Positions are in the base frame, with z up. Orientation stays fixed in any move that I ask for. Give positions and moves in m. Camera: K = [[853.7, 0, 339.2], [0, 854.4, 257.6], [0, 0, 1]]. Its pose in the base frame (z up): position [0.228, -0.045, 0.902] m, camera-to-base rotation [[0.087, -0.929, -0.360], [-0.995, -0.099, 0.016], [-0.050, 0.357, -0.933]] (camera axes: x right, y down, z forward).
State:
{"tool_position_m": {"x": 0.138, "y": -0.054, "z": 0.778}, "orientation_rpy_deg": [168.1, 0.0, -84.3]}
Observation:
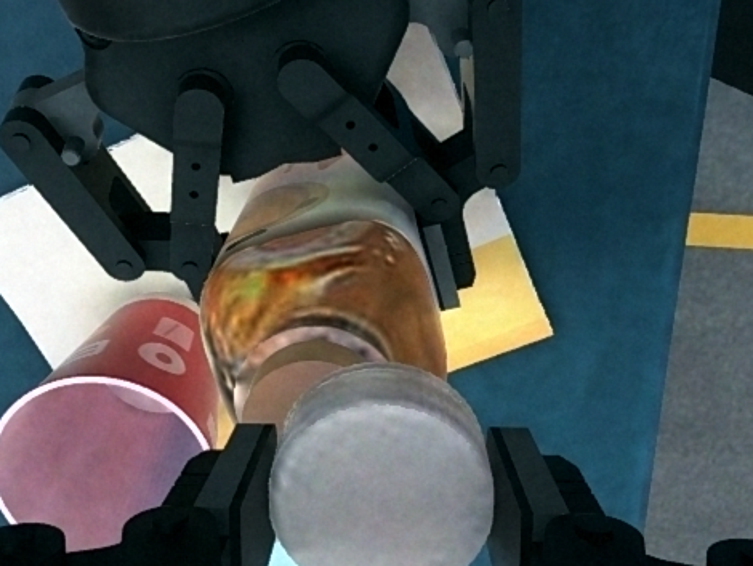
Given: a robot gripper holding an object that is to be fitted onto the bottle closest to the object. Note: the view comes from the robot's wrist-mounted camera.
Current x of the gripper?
0.138 m
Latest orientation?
[168.1, 0.0, -84.3]
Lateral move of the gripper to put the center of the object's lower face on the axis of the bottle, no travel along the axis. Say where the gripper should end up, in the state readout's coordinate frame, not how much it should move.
{"x": 0.127, "y": -0.040, "z": 0.778}
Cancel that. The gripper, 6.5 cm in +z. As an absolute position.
{"x": 0.138, "y": -0.054, "z": 0.843}
